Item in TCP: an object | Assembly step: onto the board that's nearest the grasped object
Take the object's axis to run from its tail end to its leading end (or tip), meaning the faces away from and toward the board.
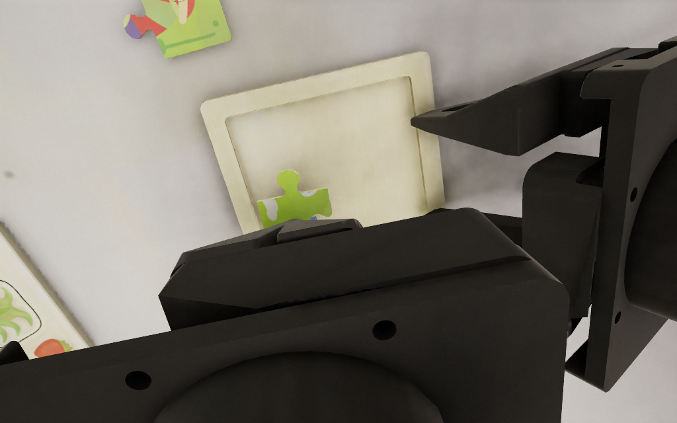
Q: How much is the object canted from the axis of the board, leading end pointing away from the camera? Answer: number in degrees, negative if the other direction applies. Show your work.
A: Leading end at (300, 226)
10 mm back along its center line: (299, 234)
If it were straight, that would be at (302, 237)
The difference has a component of 3.2 px closer to the camera
At about 2.27 px/mm, that's 3.2 / 2.27 = 1.4 mm
Its tail end leans asin(1.4 / 10) = 8° that way, so its leading end points farther from the camera
Answer: 8
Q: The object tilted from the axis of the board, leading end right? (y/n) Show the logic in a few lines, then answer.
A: Leading end at (300, 226)
10 mm back along its center line: (299, 234)
If it were straight, that would be at (302, 237)
The difference has a component of 2.4 px left
At about 2.53 px/mm, that's 2.4 / 2.53 = 0.9 mm
Its tail end leans asin(0.9 / 10) = 5° that way, so its leading end points right
Answer: yes
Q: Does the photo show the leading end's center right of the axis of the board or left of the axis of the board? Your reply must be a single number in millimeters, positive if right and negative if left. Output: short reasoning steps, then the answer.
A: Leading end at (300, 226), board at (338, 182)
Gap along the axis ≈ 36.0 mm
Pushed straight on, it lands at (293, 196)
Its miss has a component of 47.1 px left
Scale that way ≈ 2.0 px/mm
Offset = 47.1 / 2.0 = 23.6 mm
Answer: -23.6
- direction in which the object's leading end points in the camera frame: [-0.04, -0.29, 0.96]
